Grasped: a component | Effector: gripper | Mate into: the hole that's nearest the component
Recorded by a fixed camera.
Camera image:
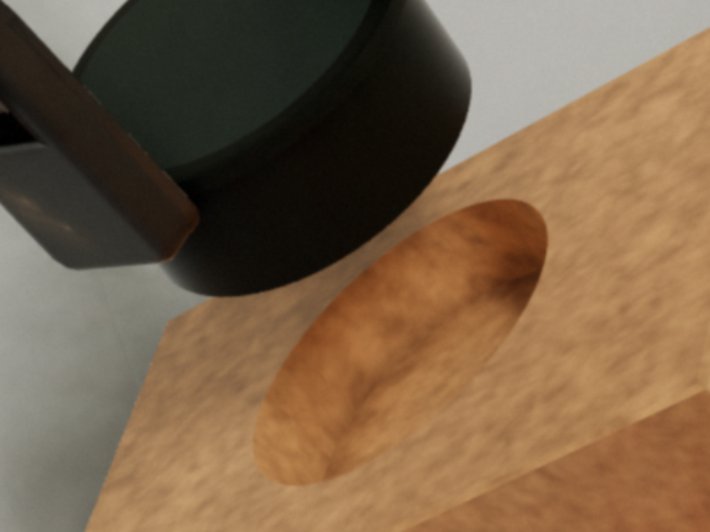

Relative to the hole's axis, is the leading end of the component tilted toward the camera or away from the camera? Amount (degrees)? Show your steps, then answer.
If it were straight, the component would be seen about 69° from end-on
It's seen about 58° from end-on
Its tail end leans 69 - 58 = 11° toward the camera, so its leading end points away from the camera
Answer: 11 degrees away
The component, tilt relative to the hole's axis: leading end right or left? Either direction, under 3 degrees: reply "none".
Left
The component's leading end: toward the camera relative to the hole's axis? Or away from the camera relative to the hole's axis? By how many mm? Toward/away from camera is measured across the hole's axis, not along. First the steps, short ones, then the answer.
Leading end at (309, 160), hole at (397, 339)
Gap along the axis ≈ 18.7 mm
Pushed straight in, it lands at (410, 266)
Its miss has a component of 44.0 px away from the camera
Scale that way ≈ 3.38 px/mm
Offset = 44.0 / 3.38 = 13.0 mm
Answer: 13.0 mm away
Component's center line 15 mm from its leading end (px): (244, 71)
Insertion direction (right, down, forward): [0.66, 0.66, 0.36]
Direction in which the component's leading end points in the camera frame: [0.53, 0.65, 0.54]
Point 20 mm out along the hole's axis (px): (286, 225)
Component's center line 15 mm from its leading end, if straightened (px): (226, 73)
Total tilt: 13 degrees
